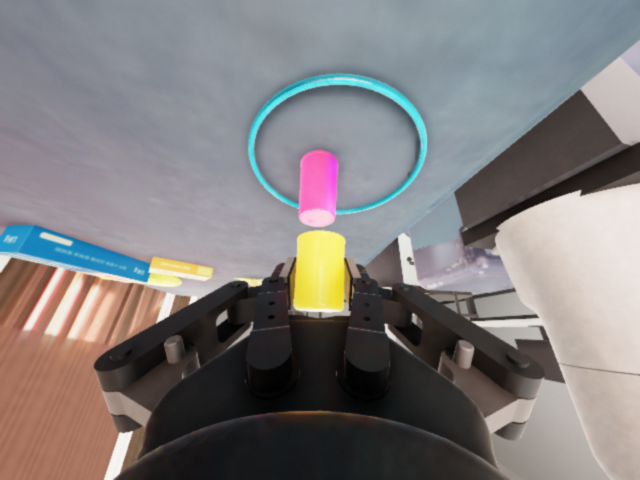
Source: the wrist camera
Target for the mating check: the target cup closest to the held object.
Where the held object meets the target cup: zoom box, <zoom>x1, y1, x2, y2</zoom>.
<zoom>220, 170, 400, 350</zoom>
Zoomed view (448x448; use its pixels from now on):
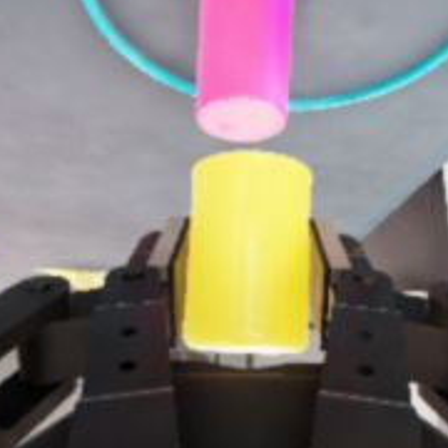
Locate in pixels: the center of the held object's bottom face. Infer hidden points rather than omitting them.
[251, 176]
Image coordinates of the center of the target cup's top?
[241, 123]
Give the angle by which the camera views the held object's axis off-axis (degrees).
67°
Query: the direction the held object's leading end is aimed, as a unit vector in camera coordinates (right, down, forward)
[0.04, -0.92, 0.39]
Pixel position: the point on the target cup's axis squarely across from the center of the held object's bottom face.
[239, 164]
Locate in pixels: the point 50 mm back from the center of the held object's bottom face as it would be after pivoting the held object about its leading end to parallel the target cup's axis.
[245, 344]
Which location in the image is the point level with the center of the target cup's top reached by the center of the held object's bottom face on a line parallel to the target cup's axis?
[253, 136]
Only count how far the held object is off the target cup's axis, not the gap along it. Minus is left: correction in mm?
-4 mm
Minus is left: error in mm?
4 mm
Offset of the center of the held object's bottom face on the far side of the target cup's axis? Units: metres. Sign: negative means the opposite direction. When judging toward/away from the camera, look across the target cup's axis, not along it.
0.008
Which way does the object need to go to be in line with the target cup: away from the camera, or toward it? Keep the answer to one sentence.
It needs to go toward the camera.
